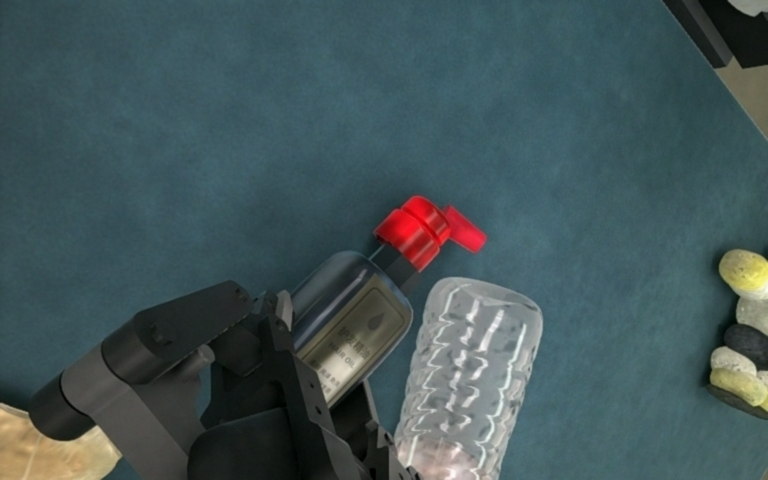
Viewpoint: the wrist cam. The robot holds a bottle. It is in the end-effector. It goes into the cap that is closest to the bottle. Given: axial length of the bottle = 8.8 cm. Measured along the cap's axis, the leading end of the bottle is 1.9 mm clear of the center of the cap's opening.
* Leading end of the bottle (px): (403, 261)
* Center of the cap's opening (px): (395, 253)
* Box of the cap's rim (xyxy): [375, 233, 414, 272]
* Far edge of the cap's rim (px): (393, 255)
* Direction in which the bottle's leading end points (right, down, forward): [0.70, -0.69, 0.20]
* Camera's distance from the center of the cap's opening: 20.7 cm
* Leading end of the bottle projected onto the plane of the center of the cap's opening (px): (405, 258)
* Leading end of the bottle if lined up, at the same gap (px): (392, 255)

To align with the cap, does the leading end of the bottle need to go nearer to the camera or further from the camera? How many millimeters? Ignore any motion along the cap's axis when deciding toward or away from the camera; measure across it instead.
Can't tell exactly from this view: probably between 1.0 mm nearer and 16.0 mm further. A closer look or another angle would help.

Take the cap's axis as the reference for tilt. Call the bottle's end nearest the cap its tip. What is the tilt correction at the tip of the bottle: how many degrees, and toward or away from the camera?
4° toward the camera

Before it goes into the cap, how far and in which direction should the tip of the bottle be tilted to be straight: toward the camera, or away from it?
4° toward the camera
